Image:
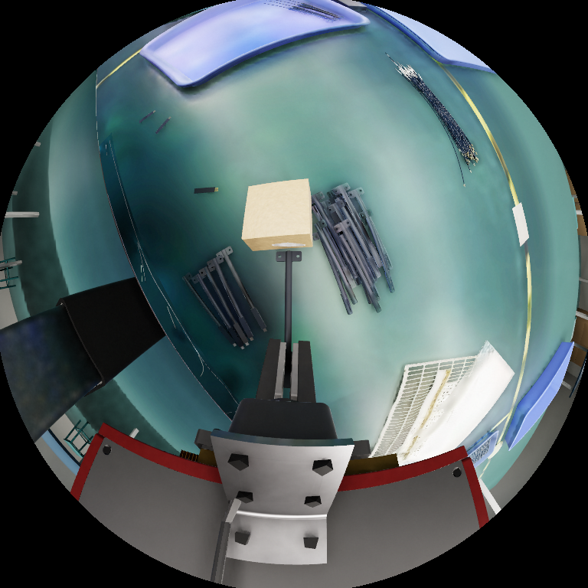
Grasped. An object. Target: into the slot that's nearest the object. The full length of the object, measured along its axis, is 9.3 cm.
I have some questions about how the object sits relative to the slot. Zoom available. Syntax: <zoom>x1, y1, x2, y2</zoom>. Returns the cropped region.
<zoom>230, 230, 340, 340</zoom>
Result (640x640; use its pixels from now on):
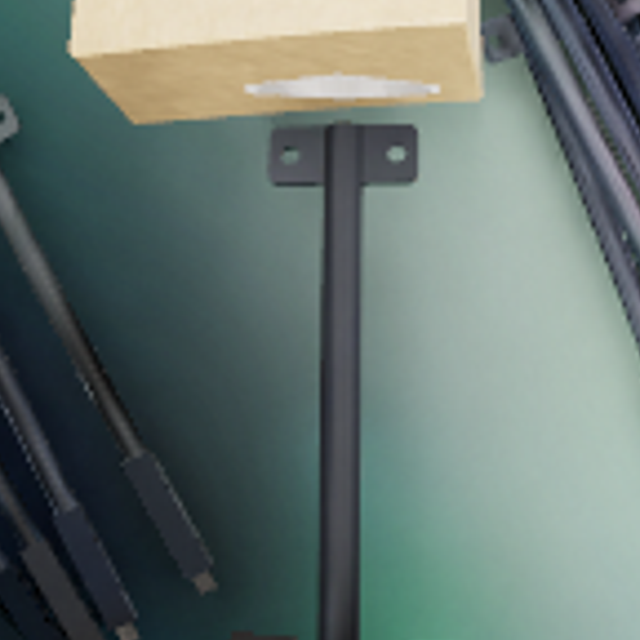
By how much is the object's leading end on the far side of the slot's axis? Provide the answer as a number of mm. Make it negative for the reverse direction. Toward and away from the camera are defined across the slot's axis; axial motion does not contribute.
3.6
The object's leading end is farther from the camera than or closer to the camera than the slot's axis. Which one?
Farther
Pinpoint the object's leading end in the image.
(343, 125)
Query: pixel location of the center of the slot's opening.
(341, 87)
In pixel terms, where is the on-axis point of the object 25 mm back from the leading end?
(341, 327)
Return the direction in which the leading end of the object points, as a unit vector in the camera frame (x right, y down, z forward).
[0.01, -0.98, 0.18]
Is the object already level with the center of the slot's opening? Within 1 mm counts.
No
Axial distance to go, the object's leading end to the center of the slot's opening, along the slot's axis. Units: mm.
3.6 mm
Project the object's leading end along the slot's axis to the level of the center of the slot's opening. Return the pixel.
(344, 99)
